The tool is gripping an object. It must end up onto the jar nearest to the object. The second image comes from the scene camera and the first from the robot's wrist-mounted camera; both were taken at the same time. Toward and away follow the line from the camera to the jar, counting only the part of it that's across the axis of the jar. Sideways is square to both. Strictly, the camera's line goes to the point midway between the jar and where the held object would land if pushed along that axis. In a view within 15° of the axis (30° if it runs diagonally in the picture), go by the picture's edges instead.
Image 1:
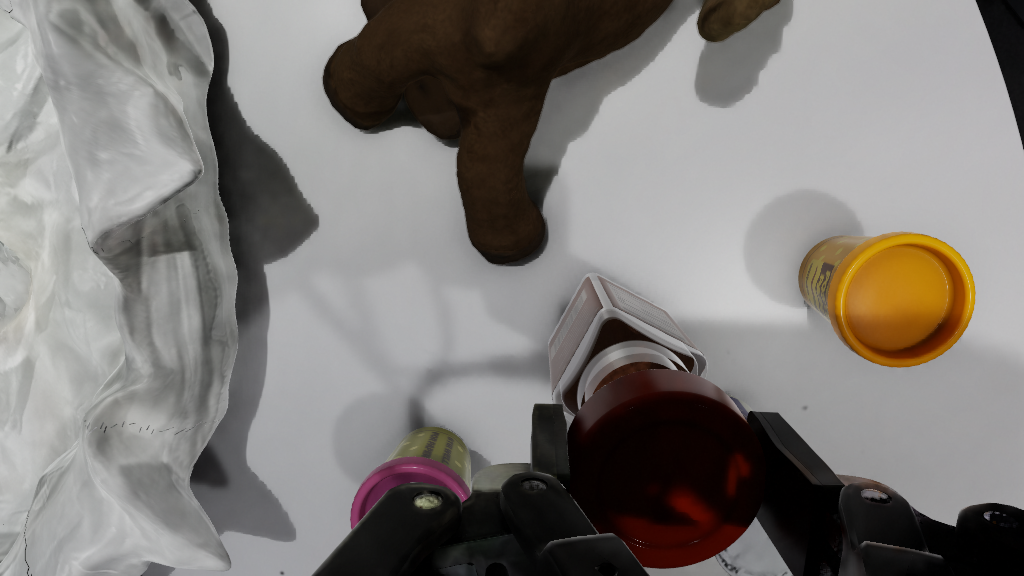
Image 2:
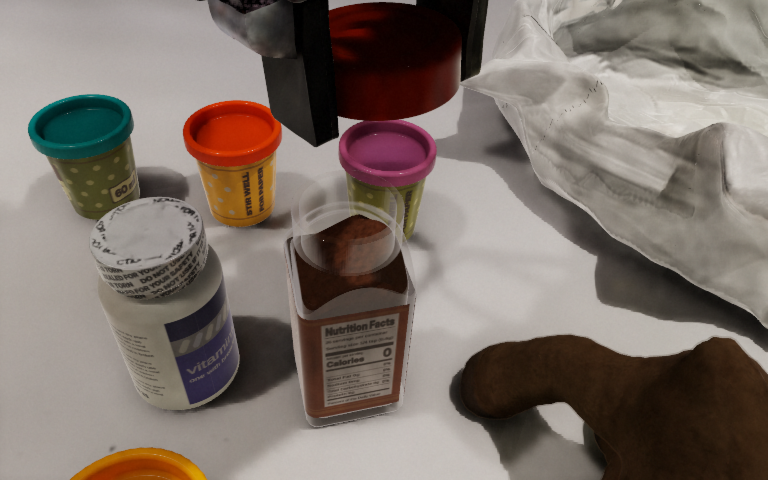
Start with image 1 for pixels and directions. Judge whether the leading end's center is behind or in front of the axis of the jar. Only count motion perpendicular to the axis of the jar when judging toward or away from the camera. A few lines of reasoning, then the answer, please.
Image 1: leading end at [655, 454], jar at [641, 412]
Image 2: leading end at [379, 80], jar at [348, 204]
Let g be the gap along the axis, d the offset away from image 1's camera, and s the offset to the right in image 1
s ≈ -0.8 mm
In image 1 it looks 10.2 mm out along the axis: 0.39 g + 0.92 d = 10.2
In image 2 it looks 34.4 mm out along the axis: 0.76 g + 0.3 d - 0.58 s = 34.4
Solving: g = 48.4 mm, d = -9.4 mm
So: In front
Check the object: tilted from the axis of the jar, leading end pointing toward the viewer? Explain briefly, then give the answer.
If it were straight, the object would be seen about 26° from end-on
It's seen about 31° from end-on
Its tail end leans 31 - 26 = 5° away from the viewer, so its leading end points toward the viewer
So: Yes
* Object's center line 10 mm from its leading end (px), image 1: [664, 476]
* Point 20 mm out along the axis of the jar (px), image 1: [652, 438]
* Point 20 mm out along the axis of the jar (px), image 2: [348, 155]
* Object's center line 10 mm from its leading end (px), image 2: [378, 45]
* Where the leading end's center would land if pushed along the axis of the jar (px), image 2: [373, 211]
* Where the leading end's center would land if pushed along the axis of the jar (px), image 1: [628, 387]
